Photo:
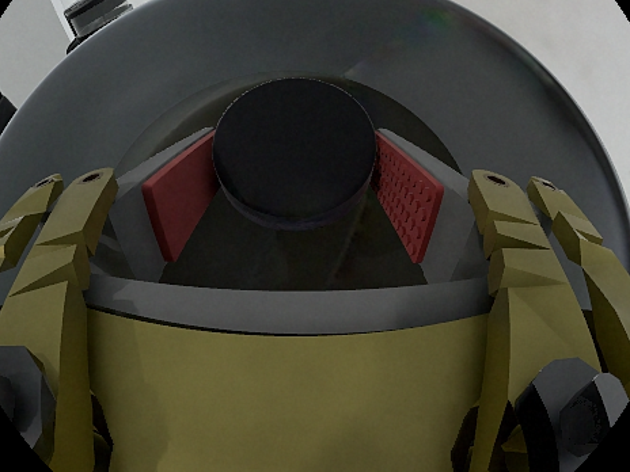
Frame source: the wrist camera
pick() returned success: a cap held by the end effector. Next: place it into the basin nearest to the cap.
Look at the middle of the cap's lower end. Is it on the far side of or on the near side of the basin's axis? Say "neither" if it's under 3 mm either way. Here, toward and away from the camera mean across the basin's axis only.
Near side

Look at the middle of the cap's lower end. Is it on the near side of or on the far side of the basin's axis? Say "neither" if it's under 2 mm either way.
Near side

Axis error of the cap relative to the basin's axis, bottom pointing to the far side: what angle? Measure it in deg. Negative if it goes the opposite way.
8.6

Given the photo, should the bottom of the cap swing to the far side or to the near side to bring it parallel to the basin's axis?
Near side

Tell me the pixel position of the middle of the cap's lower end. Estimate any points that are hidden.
(294, 155)

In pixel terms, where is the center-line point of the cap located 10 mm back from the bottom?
(293, 141)

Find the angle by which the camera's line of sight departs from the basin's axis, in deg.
37.4

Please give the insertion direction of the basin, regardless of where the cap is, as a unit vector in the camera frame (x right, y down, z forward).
[-0.04, 0.43, 0.90]

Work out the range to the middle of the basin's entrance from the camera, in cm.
10.7 cm

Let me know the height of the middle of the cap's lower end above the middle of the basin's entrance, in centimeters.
0.67

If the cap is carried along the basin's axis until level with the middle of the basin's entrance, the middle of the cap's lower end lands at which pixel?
(295, 165)

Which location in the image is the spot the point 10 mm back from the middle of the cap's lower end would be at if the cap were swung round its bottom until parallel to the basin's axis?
(294, 138)
